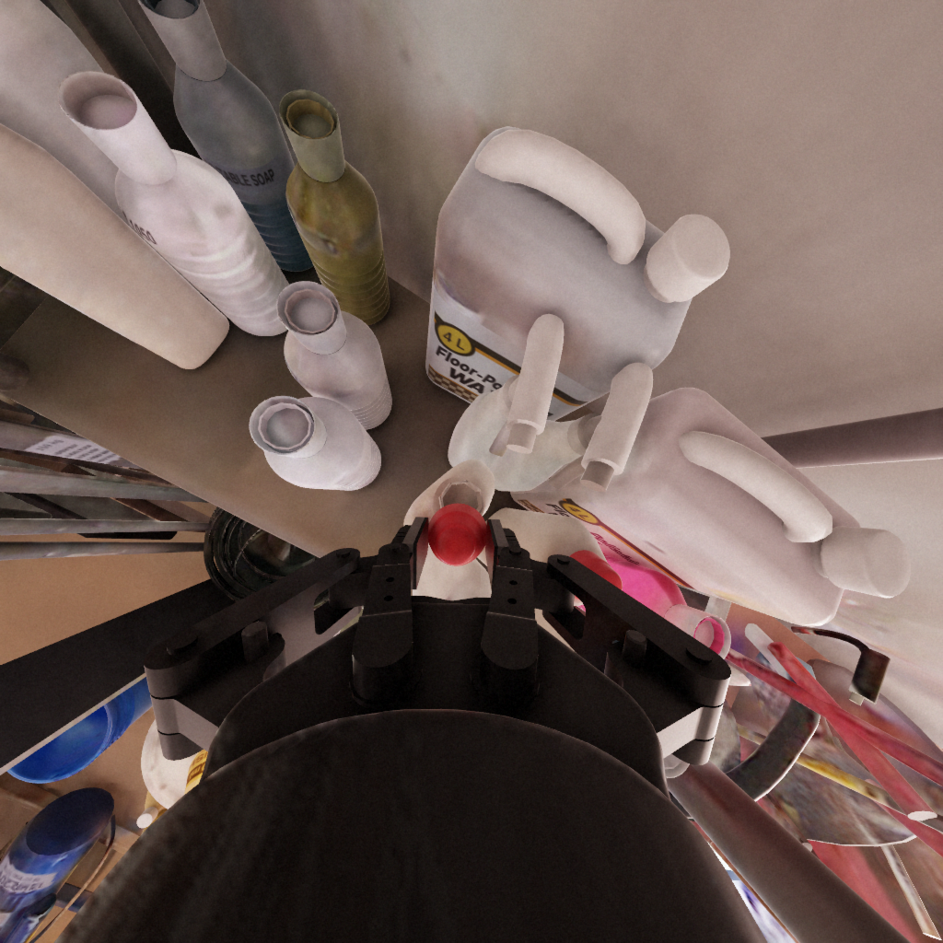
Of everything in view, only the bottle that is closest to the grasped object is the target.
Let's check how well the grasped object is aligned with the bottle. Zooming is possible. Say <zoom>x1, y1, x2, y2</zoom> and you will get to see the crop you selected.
<zoom>380, 430, 560, 610</zoom>
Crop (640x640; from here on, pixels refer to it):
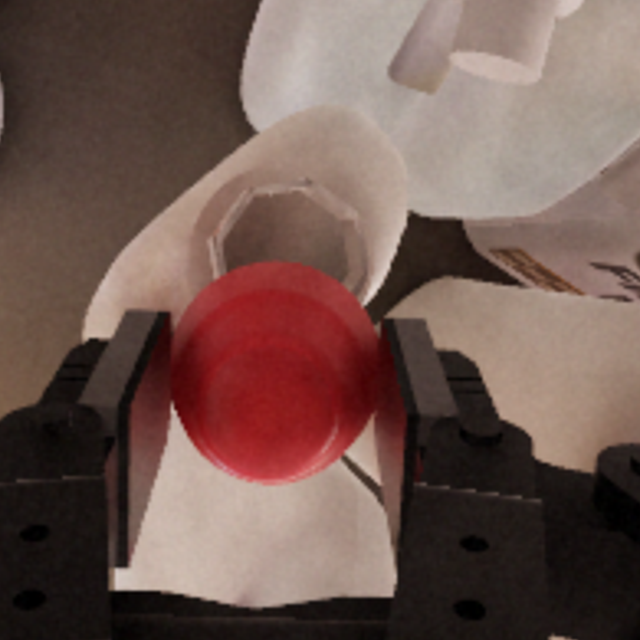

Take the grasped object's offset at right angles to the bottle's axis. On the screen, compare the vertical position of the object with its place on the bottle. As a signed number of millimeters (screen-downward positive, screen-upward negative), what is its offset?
+17.7 mm

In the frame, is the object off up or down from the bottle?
down

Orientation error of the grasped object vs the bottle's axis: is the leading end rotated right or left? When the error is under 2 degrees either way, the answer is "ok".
right

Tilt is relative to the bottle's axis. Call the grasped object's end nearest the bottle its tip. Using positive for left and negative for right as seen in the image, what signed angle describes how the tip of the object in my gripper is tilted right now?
-10°

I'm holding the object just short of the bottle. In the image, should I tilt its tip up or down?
Down

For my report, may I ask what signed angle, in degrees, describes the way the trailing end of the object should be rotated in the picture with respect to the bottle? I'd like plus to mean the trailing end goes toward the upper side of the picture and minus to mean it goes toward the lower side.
+3°

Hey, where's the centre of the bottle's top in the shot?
[293, 257]

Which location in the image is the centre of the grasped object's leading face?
[275, 367]

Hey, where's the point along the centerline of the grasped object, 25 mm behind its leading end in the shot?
[270, 403]

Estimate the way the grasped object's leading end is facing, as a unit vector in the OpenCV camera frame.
[-0.02, 0.02, 1.00]

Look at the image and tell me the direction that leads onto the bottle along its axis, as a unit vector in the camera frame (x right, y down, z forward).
[-0.20, 0.08, 0.98]

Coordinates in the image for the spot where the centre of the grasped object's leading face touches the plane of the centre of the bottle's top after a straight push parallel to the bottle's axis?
[266, 360]
